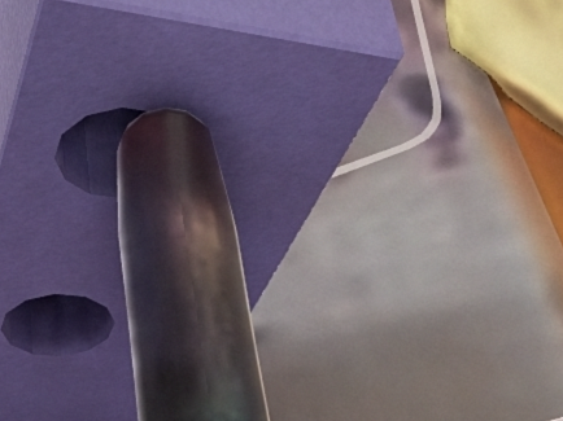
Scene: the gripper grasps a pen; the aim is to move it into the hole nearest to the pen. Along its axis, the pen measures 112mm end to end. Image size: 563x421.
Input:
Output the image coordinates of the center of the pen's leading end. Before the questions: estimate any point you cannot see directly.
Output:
(163, 128)
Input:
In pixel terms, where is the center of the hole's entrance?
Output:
(122, 155)
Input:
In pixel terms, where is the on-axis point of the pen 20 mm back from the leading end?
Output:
(185, 288)
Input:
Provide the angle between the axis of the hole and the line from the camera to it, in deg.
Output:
49.0
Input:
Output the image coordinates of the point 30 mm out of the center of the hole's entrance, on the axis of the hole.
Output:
(149, 400)
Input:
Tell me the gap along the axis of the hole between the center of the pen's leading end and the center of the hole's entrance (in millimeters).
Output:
1
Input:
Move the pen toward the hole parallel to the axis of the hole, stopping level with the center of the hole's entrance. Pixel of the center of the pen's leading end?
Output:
(162, 119)
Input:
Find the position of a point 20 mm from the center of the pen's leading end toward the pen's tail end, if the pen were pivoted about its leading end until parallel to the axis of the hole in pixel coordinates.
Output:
(184, 289)
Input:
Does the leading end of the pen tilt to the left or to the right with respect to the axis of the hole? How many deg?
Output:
0.3° left
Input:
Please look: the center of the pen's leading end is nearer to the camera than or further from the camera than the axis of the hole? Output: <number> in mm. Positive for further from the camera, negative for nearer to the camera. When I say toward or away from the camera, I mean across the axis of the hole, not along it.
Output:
-5
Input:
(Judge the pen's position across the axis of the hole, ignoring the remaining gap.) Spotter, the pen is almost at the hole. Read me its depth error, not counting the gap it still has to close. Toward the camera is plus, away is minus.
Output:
+5 mm
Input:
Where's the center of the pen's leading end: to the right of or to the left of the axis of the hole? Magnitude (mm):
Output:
4 mm right
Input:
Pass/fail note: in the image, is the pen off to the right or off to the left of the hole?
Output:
Off to the right
